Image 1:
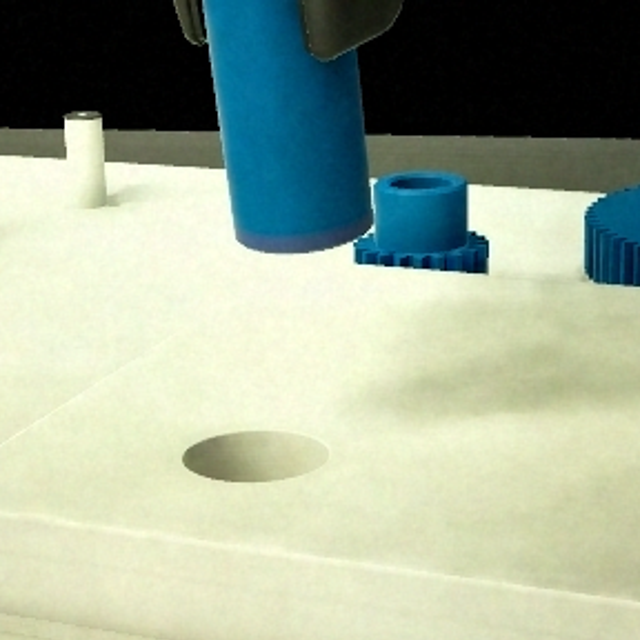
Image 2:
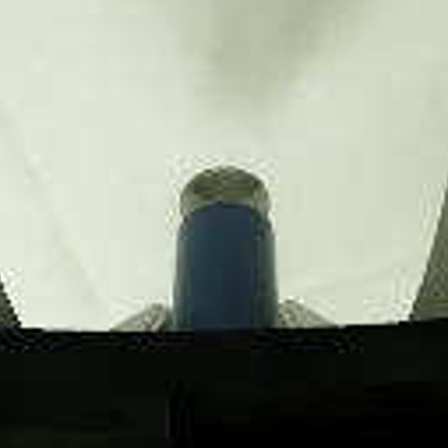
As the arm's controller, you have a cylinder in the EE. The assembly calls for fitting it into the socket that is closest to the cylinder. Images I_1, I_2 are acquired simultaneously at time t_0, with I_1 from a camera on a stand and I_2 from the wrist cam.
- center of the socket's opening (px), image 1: (256, 454)
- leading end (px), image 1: (304, 231)
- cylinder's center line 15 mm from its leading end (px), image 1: (289, 103)
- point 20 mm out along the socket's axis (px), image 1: (248, 286)
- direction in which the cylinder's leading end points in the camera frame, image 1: [0.11, 0.90, 0.42]
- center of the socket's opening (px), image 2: (224, 205)
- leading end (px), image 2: (225, 237)
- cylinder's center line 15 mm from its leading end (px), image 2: (225, 300)
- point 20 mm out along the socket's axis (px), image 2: (225, 267)
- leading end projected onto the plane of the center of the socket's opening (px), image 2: (224, 162)
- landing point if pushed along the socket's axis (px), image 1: (311, 431)
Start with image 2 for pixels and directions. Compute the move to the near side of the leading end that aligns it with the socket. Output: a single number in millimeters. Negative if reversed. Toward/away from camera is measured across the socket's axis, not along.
-9.4
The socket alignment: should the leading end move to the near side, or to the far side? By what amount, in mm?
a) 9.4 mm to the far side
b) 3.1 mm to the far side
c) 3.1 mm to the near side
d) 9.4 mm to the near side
a
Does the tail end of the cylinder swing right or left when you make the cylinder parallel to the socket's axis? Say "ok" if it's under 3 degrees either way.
ok
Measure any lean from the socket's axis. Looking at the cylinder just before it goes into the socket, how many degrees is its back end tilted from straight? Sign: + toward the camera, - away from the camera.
-7°
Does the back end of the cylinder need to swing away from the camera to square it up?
No
